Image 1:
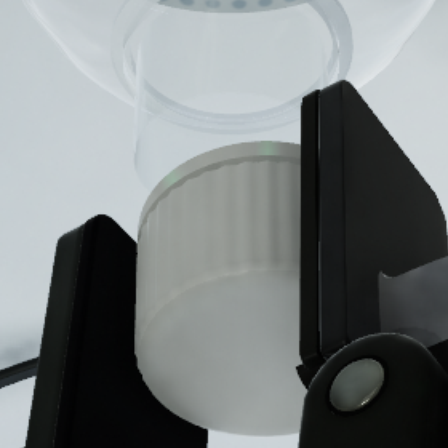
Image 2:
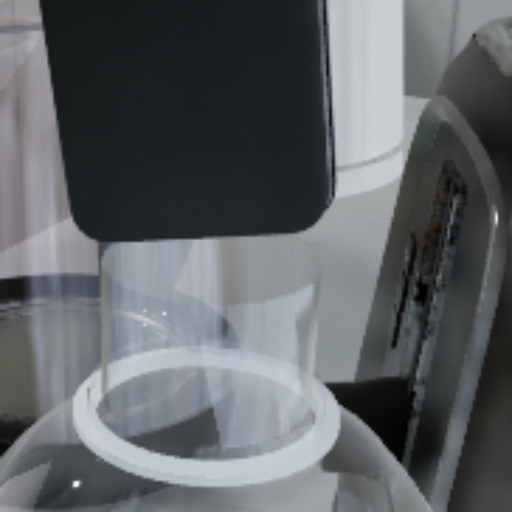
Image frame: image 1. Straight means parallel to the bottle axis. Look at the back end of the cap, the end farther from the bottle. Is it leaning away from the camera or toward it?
Toward it
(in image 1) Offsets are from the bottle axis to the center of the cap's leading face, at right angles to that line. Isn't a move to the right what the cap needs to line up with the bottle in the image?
No
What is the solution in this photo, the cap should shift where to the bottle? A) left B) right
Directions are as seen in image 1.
A
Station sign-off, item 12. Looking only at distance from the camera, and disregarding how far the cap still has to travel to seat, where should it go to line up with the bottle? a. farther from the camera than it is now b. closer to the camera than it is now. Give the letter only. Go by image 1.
b
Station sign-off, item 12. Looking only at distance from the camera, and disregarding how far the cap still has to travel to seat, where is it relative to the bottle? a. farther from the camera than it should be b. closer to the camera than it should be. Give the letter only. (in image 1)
a
